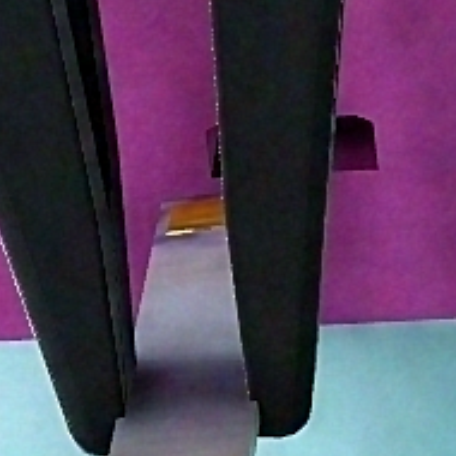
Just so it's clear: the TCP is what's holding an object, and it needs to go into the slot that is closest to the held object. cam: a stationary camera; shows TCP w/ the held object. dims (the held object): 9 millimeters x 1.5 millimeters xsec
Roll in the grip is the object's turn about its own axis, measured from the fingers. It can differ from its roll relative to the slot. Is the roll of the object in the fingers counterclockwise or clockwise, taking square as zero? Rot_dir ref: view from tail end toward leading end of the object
Counterclockwise
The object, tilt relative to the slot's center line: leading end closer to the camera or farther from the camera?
Farther
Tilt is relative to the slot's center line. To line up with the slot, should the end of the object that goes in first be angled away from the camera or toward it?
toward
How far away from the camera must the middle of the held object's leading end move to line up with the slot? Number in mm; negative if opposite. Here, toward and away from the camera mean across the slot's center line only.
-3
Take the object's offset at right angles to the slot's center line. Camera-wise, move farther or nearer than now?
Nearer
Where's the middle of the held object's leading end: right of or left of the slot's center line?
Left
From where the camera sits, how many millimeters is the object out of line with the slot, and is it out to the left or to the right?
4 mm, to the left
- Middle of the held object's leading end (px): (225,200)
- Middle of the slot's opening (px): (291,146)
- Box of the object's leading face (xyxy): [161, 184, 289, 217]
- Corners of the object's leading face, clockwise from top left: (161,200), (286,184), (289,201), (164,217)
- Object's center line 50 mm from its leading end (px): (199,351)
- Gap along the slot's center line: 3 mm
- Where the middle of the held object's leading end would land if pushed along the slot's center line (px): (228,178)
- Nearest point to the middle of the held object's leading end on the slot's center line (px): (288,168)
